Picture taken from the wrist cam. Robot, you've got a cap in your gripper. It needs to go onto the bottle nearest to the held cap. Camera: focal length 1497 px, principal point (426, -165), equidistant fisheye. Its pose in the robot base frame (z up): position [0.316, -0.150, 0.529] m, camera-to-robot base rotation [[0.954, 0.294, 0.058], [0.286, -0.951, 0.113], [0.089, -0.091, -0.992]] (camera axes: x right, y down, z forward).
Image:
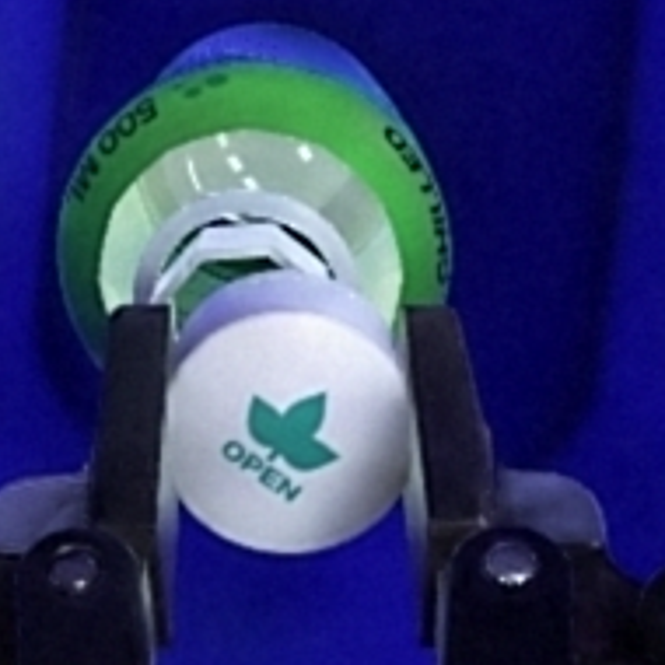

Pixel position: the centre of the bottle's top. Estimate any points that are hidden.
(242, 334)

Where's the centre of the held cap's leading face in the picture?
(286, 384)

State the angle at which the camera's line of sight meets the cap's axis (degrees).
17°

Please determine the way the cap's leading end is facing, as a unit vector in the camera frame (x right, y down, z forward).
[-0.10, 0.07, 0.99]

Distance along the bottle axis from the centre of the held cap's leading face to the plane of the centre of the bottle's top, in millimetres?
Can't tell exactly from nearly end-on: roughly 0 to 20 mm. A look from the side would help.

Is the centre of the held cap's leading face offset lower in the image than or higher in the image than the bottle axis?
lower

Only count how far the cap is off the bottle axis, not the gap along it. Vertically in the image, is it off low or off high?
Low

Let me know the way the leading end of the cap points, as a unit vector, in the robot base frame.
[-0.02, 0.01, -1.00]

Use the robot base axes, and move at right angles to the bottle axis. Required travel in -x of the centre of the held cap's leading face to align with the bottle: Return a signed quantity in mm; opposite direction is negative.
6.9

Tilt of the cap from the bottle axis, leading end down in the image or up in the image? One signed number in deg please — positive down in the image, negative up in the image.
-1

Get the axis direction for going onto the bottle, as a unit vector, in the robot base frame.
[0.00, 0.00, -1.00]

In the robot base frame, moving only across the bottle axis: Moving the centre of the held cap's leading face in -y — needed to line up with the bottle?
no
